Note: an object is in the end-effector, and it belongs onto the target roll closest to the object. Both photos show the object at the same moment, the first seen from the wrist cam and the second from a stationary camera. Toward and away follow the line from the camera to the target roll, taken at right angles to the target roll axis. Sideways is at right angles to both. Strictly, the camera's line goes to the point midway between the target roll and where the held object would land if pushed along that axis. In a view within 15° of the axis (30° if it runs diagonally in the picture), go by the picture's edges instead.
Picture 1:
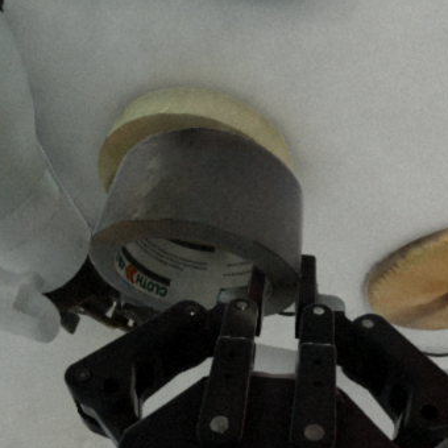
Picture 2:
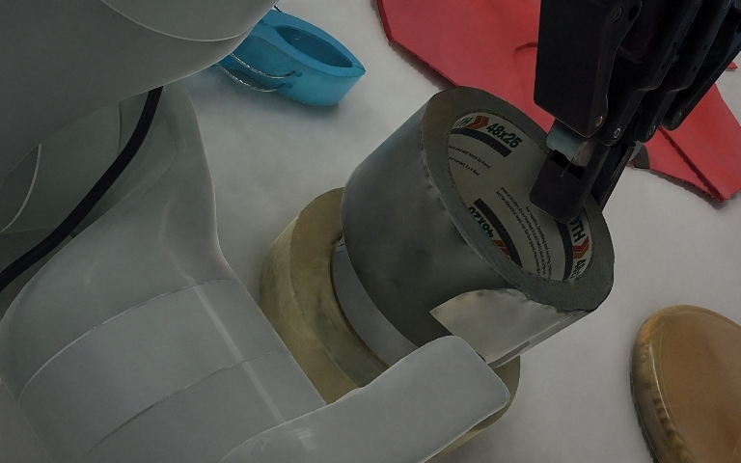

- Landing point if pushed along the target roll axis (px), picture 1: [213, 182]
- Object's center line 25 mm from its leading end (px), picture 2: [478, 227]
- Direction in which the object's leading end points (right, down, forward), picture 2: [-0.61, 0.51, 0.61]

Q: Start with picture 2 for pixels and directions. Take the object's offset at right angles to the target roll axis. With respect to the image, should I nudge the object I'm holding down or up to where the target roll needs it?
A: down
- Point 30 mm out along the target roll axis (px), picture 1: [178, 234]
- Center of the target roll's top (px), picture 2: [412, 300]
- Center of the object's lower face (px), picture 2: [437, 257]
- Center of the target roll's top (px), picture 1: [190, 193]
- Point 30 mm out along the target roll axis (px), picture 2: [457, 261]
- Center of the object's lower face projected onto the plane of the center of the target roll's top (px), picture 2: [421, 272]

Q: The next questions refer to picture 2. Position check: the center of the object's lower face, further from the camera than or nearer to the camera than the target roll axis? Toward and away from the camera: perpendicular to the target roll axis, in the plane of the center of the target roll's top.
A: Further

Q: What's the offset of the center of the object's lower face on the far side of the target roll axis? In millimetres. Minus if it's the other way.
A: 17
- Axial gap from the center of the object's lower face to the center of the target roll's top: 12 mm
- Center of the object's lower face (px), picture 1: [208, 197]

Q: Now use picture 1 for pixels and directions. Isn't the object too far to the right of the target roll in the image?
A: Yes

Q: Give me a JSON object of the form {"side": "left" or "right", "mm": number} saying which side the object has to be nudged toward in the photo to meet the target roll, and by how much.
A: {"side": "left", "mm": 10}

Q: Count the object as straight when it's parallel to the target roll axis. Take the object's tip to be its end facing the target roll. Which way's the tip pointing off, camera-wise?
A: Toward the camera.
